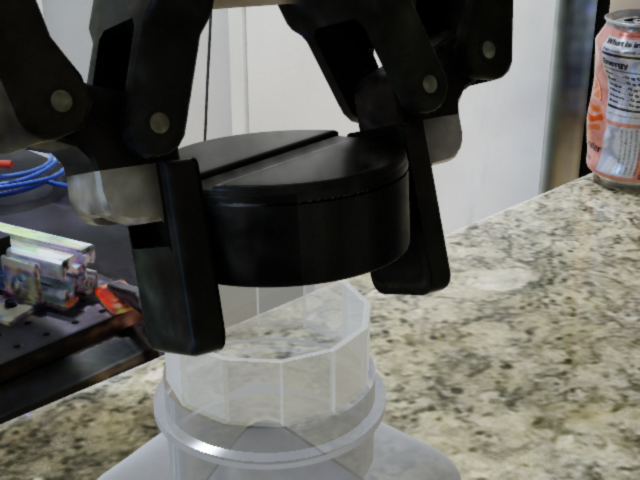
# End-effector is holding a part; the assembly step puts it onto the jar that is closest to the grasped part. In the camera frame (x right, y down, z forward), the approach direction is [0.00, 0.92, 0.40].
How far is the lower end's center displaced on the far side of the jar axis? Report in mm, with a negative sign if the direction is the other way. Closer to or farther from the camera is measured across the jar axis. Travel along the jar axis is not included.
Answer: -4.1
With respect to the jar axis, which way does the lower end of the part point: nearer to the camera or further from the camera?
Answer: Nearer
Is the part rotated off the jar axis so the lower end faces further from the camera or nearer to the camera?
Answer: Nearer
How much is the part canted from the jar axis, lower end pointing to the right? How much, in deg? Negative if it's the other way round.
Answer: 2.4
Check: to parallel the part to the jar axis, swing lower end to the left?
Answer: Yes
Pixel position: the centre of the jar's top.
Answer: (267,310)
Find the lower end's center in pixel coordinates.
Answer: (286,246)
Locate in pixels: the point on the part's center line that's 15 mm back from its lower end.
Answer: (282,179)
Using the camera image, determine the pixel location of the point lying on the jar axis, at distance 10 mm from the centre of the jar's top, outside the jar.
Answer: (266,270)
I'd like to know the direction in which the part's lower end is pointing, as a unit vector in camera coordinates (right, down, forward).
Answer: [0.05, 0.95, 0.30]
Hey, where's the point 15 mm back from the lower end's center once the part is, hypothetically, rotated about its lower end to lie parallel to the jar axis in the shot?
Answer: (285,181)
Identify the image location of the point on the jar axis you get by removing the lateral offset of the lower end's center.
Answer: (265,239)
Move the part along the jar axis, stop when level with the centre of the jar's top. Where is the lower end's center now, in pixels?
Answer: (287,318)
